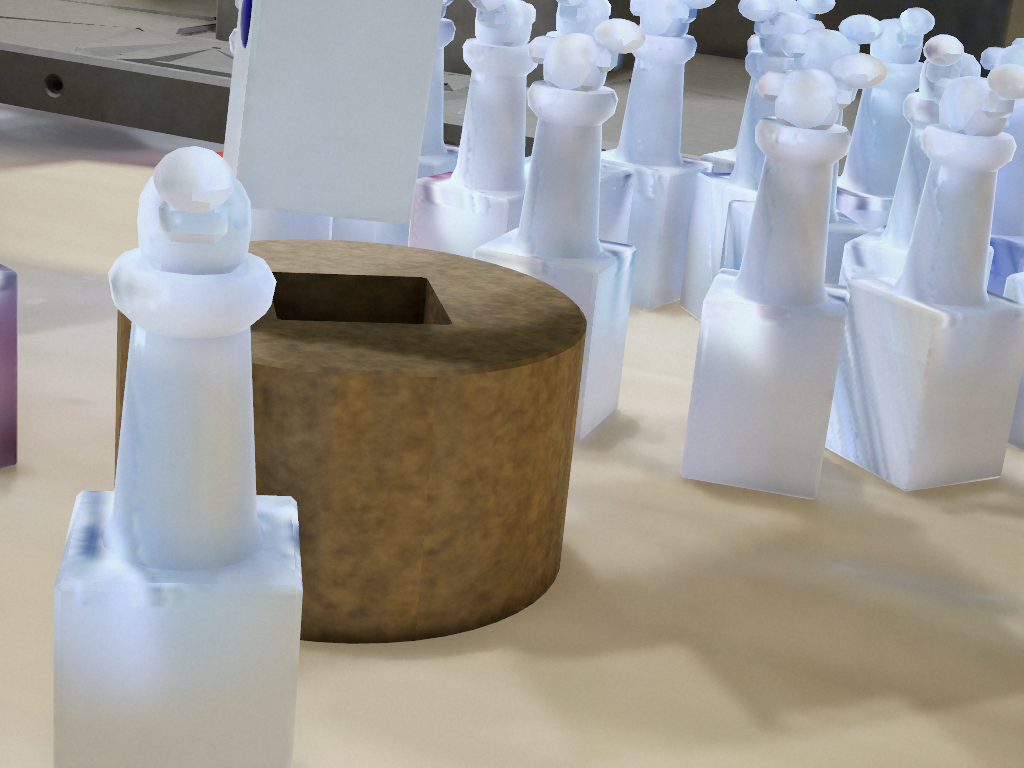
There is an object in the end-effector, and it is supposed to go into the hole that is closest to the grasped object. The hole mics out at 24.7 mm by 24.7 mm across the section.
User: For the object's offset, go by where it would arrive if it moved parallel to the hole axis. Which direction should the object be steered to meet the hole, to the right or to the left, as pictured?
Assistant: It should be steered to the right.
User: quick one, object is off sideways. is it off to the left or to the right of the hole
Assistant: to the left
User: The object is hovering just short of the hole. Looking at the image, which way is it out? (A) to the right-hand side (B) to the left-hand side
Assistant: B
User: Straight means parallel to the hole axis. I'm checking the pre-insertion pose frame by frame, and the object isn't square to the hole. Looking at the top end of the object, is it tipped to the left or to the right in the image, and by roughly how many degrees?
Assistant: To the right, about 4°
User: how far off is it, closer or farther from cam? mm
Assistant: closer, 4 mm
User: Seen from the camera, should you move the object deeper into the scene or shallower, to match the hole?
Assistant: Deeper
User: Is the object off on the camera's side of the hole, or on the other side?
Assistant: the camera's side
